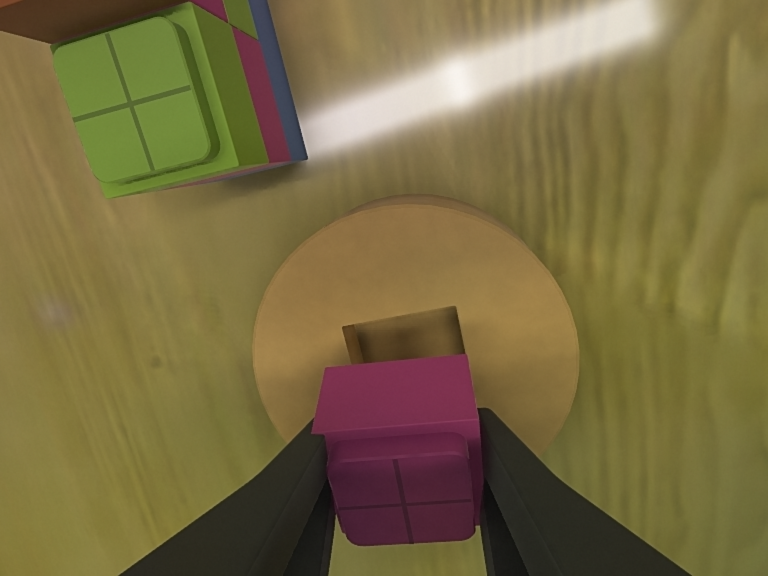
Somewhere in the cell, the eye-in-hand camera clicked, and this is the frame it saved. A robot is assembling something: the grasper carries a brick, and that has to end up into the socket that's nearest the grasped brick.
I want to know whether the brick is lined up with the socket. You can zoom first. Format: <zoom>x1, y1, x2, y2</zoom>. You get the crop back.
<zoom>250, 220, 570, 540</zoom>
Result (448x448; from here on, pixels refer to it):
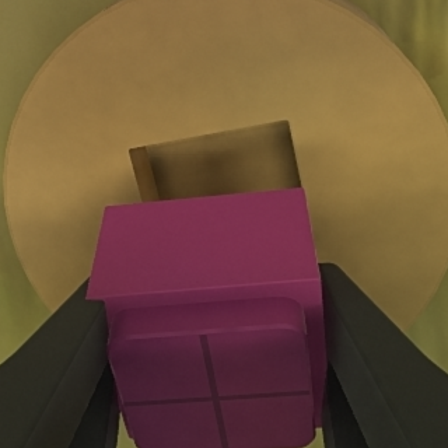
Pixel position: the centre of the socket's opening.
[224, 208]
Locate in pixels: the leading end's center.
[215, 270]
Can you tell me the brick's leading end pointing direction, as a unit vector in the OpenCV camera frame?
[0.03, -0.51, 0.86]
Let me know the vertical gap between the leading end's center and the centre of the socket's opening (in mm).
25 mm
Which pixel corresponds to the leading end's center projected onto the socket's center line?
[215, 272]
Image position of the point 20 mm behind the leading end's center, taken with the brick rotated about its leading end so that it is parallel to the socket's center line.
[205, 343]
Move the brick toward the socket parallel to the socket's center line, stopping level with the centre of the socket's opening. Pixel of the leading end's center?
[224, 207]
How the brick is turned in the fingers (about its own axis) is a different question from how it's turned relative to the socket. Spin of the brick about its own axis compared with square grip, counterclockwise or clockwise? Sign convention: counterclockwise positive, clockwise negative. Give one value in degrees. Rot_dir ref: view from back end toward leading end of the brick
6.5
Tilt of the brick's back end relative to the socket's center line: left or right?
right
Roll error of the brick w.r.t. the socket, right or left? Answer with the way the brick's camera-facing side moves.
right
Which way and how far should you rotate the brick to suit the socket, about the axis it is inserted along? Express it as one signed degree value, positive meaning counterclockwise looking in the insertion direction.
+5.7°
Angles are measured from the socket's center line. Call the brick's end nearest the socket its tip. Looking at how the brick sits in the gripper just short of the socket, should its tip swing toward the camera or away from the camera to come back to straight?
Its tip should swing 14.3° away from the camera.
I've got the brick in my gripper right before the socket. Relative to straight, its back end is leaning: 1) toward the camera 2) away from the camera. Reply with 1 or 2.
2
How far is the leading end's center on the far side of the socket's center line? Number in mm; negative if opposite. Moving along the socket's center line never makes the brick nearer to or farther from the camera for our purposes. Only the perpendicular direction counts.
0
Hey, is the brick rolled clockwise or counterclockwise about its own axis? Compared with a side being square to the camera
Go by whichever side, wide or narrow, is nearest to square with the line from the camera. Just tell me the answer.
counterclockwise
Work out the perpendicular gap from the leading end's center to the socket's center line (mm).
0 mm
